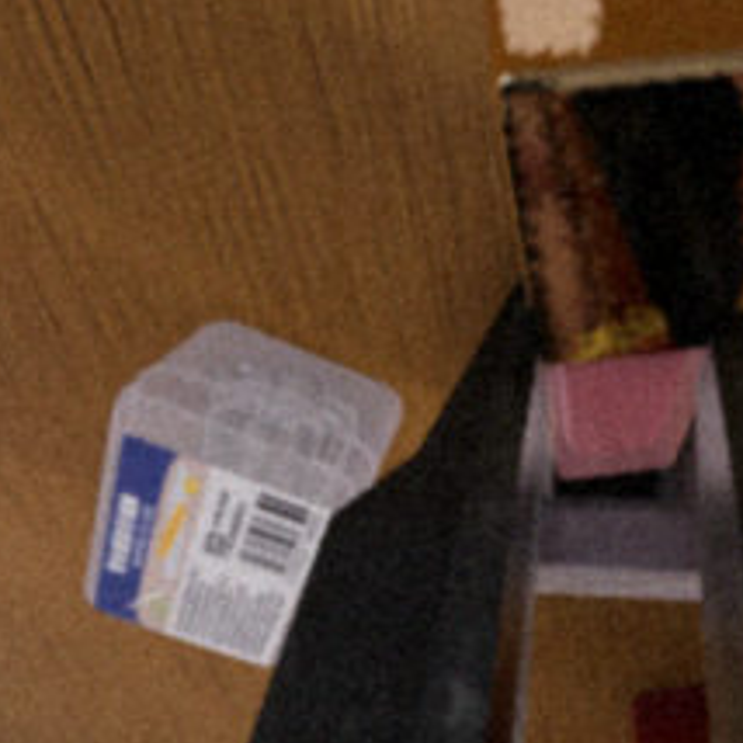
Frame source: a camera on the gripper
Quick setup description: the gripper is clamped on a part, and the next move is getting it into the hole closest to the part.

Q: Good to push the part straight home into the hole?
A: Not yet. Turn the part 9° clockwise, as seen from its tail end. Then guide it straight in.
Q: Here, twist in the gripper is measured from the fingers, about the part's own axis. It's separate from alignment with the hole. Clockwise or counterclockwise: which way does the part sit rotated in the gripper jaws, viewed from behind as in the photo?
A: Counterclockwise
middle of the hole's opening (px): (608, 428)
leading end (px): (607, 415)
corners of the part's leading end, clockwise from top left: (547, 369), (648, 356), (673, 467), (559, 482)
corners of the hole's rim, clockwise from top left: (550, 366), (667, 369), (676, 500), (541, 495)
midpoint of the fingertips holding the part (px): (620, 280)
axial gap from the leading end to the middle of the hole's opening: 6.5 mm
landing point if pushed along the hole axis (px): (606, 428)
